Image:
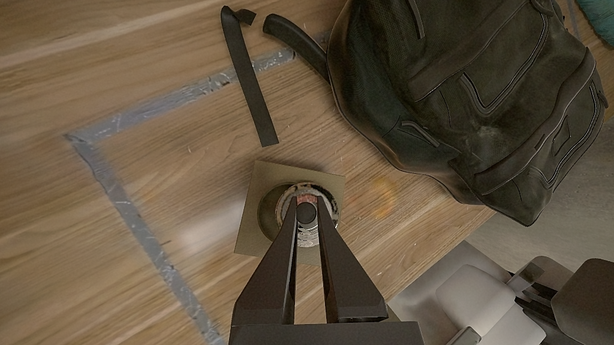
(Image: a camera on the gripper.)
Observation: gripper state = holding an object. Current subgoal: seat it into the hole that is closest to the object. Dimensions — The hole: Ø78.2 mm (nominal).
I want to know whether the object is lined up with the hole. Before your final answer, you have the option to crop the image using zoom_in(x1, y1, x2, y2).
zoom_in(240, 140, 410, 310)
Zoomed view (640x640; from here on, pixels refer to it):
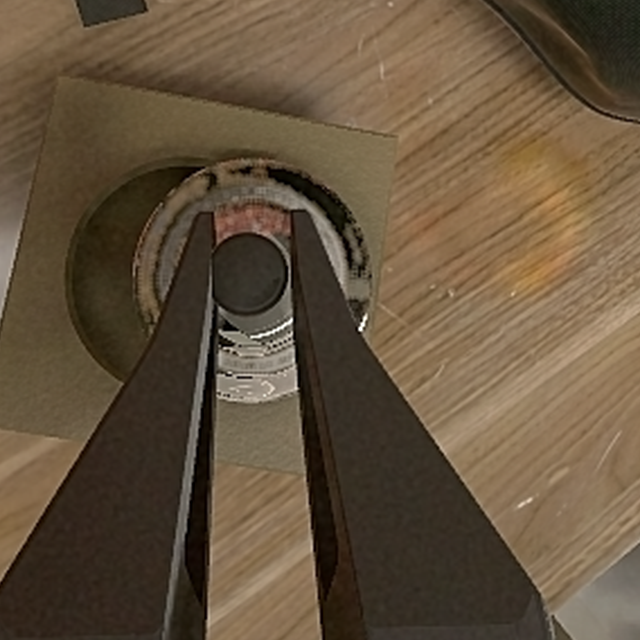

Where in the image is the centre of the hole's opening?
(185, 273)

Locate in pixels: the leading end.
(252, 276)

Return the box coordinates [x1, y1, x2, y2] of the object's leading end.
[134, 159, 371, 401]

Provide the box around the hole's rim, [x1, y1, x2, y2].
[64, 156, 302, 398]

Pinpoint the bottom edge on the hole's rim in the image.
(183, 398)

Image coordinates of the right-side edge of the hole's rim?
(303, 274)

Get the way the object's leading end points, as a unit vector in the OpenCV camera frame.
[0.01, 0.19, 0.98]

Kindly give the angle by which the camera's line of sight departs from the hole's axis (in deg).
2°

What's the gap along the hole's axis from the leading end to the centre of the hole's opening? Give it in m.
Unclear when looking along the axis: roughly 0.0000 to 0.0190 m. A look from the side would help.

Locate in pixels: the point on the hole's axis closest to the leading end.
(186, 273)

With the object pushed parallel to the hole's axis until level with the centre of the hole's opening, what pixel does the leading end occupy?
(249, 277)

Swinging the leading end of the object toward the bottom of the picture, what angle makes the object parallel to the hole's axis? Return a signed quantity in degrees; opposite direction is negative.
+1

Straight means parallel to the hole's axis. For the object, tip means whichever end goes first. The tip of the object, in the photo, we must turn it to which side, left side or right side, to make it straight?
left
